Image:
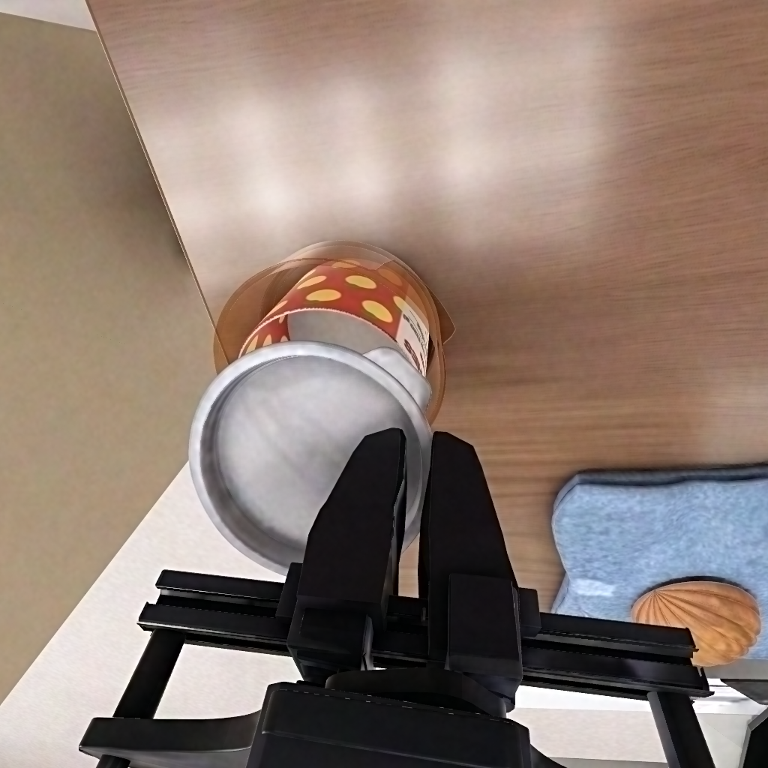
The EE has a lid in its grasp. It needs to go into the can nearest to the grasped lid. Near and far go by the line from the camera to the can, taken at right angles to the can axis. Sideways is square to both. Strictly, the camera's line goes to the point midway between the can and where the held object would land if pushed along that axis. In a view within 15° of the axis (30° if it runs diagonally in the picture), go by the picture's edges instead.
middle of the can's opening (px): (326, 397)
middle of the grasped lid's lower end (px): (318, 457)
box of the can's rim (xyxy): [237, 310, 419, 468]
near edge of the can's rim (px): (358, 318)
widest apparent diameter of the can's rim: 187 px
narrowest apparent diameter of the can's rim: 152 px
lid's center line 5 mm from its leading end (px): (313, 464)
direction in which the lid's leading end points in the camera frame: [0.12, -0.22, 0.97]
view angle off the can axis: 35.4°
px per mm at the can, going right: 3.1
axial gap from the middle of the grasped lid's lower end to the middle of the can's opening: 24.3 mm
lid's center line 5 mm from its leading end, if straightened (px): (313, 469)
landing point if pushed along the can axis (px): (336, 408)
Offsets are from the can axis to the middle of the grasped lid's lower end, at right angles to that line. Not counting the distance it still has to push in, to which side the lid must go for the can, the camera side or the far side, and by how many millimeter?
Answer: To the camera side, 2.6 mm.
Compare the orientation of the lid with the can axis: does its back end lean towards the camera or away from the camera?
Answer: towards
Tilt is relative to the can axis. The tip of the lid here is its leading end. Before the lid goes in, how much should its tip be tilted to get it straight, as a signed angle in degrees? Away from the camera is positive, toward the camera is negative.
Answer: -16.6°
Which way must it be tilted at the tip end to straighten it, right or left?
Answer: left
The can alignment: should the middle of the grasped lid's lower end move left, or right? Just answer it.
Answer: left
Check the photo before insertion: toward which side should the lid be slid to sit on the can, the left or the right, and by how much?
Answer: The left, 4.3 mm
